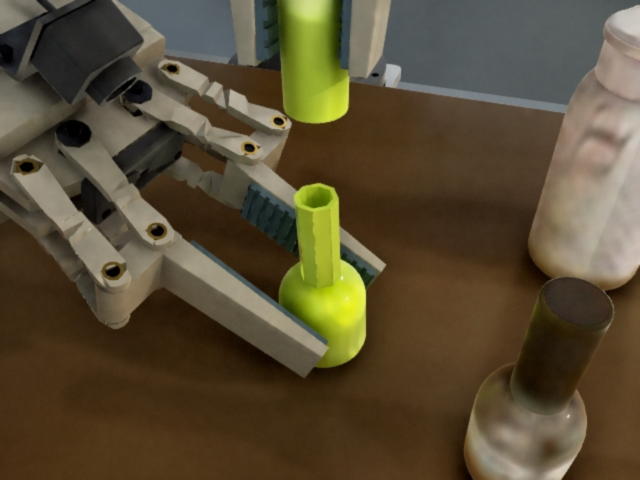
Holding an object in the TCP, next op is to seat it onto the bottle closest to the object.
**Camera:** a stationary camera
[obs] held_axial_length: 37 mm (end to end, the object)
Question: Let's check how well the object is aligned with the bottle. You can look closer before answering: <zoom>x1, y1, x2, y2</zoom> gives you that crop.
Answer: <zoom>160, 0, 470, 310</zoom>
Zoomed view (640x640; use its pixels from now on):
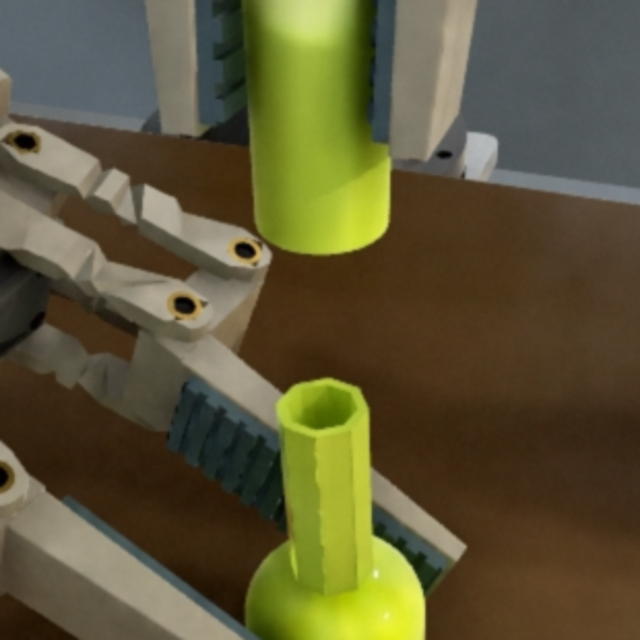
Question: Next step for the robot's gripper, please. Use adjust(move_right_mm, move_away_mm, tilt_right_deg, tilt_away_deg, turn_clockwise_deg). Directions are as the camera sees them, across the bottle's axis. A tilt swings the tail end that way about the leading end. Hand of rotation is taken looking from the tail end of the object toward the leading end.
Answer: adjust(-1.2, -3.9, -2, -4, 0)
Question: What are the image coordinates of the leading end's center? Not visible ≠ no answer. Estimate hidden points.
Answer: (322, 225)
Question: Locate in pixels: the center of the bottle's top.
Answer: (321, 406)
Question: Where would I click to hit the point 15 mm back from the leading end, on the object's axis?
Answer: (320, 108)
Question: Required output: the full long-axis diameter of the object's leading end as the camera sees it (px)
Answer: 132
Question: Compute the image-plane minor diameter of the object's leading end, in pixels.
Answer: 60
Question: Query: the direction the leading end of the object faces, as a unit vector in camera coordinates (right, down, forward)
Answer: [0.01, 0.77, 0.64]
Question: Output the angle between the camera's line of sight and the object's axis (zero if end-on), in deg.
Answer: 63.5
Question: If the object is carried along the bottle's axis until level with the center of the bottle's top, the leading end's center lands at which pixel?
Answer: (329, 388)
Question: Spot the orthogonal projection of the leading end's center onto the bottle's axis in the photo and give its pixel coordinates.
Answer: (313, 242)
